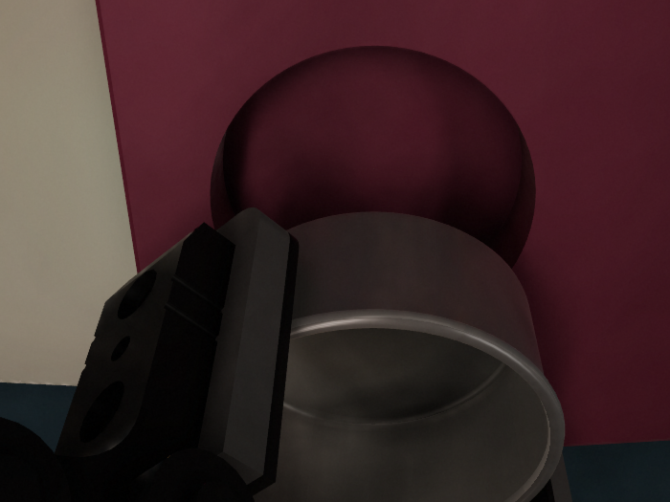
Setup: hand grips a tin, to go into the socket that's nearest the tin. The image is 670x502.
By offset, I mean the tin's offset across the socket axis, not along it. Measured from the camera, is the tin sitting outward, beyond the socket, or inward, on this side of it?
Outward
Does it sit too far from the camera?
Yes.
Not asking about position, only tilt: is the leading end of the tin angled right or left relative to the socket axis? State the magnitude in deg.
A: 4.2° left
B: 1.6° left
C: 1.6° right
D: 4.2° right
C
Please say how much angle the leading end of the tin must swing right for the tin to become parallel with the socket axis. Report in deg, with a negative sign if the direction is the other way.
-1.6
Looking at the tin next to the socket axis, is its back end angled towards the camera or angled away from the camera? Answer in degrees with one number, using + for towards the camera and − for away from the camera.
-14.7
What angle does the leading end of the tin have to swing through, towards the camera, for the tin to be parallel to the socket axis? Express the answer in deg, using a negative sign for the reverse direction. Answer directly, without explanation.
-14.7
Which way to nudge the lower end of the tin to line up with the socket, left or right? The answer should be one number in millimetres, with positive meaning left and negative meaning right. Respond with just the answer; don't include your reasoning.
-0.5
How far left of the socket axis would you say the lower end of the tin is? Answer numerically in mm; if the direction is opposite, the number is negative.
0.5
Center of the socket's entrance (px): [374, 202]
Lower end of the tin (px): [374, 325]
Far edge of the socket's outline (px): [377, 340]
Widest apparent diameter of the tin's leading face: 312 px
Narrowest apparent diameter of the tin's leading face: 215 px
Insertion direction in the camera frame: [-0.06, -0.36, 0.93]
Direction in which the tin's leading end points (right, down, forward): [-0.03, -0.58, 0.81]
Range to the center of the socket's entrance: 13.7 cm
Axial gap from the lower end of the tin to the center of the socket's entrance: 8.0 mm
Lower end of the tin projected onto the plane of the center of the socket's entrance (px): [373, 297]
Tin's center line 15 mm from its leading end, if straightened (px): [375, 387]
